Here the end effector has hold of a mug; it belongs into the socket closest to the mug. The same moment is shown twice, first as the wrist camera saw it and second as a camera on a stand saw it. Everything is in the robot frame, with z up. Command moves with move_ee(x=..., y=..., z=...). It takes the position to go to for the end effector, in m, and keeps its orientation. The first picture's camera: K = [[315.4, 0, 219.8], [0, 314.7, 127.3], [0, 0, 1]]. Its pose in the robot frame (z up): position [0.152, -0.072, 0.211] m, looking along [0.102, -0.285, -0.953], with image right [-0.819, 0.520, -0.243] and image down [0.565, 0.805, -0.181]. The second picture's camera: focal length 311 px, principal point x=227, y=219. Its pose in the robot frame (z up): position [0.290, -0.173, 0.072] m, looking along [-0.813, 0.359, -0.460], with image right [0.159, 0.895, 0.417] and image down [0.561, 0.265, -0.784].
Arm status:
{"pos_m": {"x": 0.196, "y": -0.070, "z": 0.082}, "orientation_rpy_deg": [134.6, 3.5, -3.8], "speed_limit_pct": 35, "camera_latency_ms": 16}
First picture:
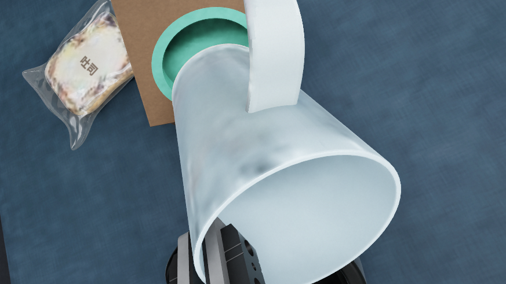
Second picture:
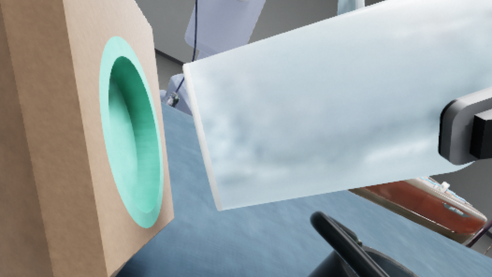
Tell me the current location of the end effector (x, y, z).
{"x": 0.196, "y": -0.070, "z": 0.082}
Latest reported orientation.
[134.6, 3.5, -3.8]
